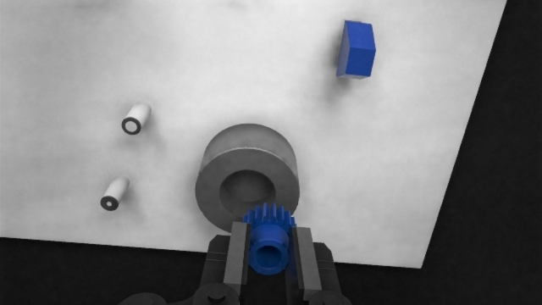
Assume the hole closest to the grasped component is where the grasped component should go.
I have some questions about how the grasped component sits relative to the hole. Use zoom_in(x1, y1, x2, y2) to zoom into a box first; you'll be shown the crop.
zoom_in(170, 115, 360, 305)
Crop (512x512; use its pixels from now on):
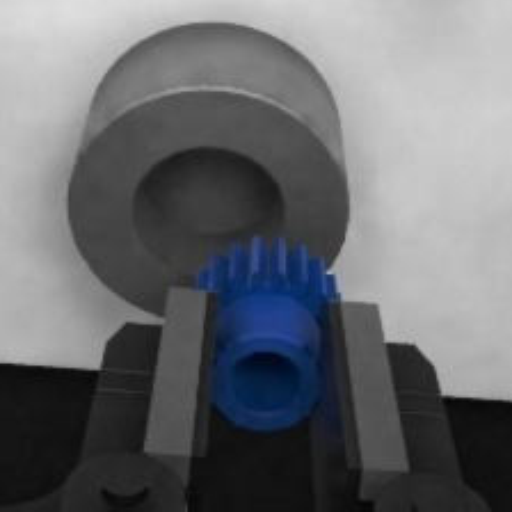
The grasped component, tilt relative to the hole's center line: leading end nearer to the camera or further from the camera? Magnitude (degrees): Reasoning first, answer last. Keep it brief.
If it were straight, the grasped component would be seen about 37° from end-on
It's seen about 30° from end-on
Its rear end leans 37 - 30 = 7° nearer to the camera, so its leading end points further from the camera
Answer: Further, 7°
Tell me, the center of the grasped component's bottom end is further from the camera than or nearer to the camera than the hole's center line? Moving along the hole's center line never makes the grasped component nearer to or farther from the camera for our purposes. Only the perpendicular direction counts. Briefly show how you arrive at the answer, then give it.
Leading end at (265, 303), hole at (208, 213)
Gap along the axis ≈ 13.1 mm
Pushed straight in, it lands at (265, 253)
Its miss has a component of 37.7 px further from the camera
Scale that way ≈ 5.38 px/mm
Offset = 37.7 / 5.38 = 7.0 mm
Answer: Further
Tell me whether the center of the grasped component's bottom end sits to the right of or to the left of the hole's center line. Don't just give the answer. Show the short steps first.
Leading end at (265, 303), hole at (208, 213)
Gap along the axis ≈ 13.1 mm
Pushed straight in, it lands at (265, 253)
Its miss has a component of 58.0 px to the right
Scale that way ≈ 6.41 px/mm
Offset = 58.0 / 6.41 = 9.0 mm
Answer: Right
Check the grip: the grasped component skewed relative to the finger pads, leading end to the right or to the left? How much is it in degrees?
0°
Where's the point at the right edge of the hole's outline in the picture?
(285, 216)
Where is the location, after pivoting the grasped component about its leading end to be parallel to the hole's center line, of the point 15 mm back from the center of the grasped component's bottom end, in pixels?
(265, 369)
